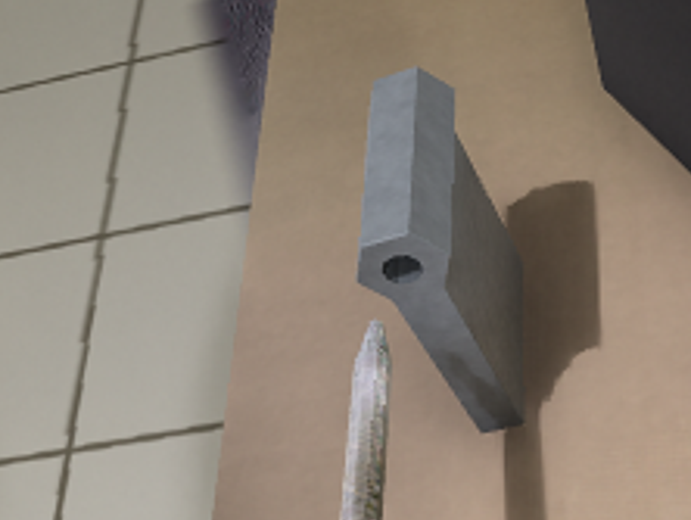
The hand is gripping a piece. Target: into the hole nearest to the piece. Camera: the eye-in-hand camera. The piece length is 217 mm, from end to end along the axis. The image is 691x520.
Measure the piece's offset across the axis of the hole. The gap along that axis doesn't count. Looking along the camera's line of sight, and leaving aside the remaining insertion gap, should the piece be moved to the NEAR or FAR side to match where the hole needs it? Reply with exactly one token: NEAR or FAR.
NEAR

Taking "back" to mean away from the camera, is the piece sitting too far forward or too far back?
too far back

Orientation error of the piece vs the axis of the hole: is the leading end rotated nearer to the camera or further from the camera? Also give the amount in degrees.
3° further

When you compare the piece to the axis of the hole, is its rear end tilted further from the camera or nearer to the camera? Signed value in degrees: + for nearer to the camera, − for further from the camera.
3

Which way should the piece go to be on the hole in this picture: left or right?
right

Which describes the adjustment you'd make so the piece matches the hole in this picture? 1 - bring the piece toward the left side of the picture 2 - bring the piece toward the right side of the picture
2
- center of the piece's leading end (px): [376, 323]
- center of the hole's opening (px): [402, 269]
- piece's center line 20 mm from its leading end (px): [368, 427]
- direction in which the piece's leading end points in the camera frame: [0.06, -0.77, 0.64]
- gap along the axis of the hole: 7.3 mm
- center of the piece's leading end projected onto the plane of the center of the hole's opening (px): [378, 287]
